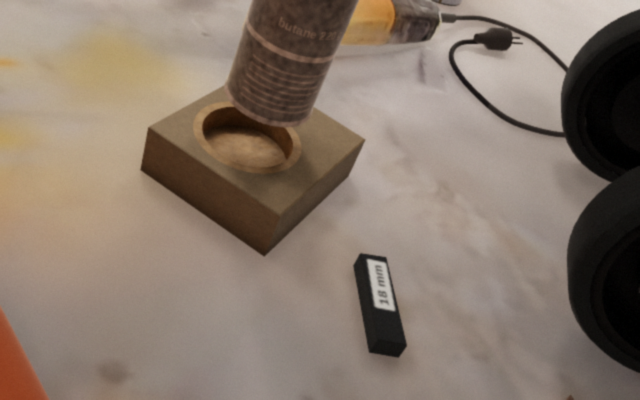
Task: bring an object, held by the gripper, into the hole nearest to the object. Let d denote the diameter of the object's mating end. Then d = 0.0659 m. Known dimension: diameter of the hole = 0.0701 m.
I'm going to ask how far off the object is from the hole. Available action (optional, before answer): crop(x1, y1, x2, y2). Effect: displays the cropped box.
crop(120, 0, 410, 290)
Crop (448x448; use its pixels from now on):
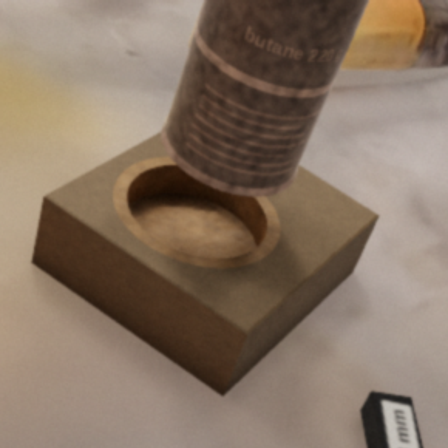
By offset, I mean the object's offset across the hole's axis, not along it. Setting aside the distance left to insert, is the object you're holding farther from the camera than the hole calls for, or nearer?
Farther
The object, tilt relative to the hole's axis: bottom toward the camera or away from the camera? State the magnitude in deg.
0°
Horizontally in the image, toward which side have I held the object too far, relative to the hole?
The right.
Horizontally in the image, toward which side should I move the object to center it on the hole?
The left.
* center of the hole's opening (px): (198, 209)
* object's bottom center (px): (229, 152)
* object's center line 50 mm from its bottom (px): (263, 61)
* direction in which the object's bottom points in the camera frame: [-0.35, 0.70, 0.63]
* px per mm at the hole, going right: 2.1
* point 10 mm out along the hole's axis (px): (203, 193)
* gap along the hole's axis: 35.5 mm
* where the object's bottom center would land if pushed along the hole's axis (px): (210, 210)
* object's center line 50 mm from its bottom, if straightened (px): (259, 60)
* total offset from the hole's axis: 6.2 mm
